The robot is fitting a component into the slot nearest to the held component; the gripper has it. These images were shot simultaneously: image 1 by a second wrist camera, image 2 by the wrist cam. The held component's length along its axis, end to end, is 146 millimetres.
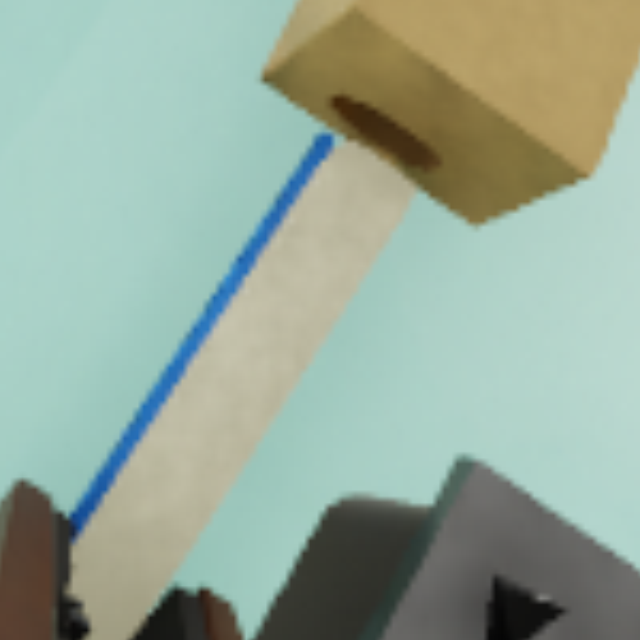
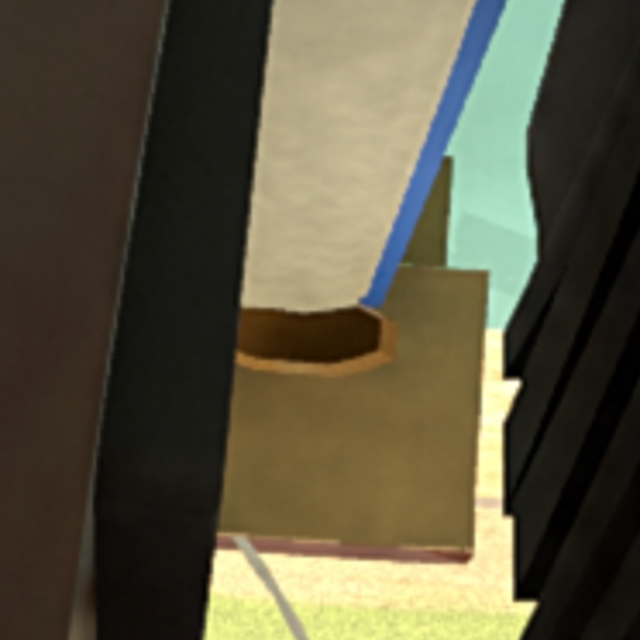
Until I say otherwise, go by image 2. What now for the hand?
Swing the component's tail end 4° to the left and 17° toward the bottom of the picture, pivoting on its leading end. Shift the component 1 mm to the right and 3 mm toward the bottom of the picture. Then guide it straight in.
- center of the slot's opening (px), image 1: [385, 133]
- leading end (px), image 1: [373, 156]
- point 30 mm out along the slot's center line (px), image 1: [277, 368]
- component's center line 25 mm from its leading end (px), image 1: [251, 345]
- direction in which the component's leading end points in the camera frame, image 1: [0.53, -0.84, 0.12]
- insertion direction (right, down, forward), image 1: [0.37, -0.85, 0.38]
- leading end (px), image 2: [295, 291]
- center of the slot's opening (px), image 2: [304, 334]
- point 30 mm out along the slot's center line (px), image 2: [311, 346]
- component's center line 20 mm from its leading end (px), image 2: [318, 199]
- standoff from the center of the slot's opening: 1 mm
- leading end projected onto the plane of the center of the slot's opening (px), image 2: [295, 291]
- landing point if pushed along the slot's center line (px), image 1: [377, 147]
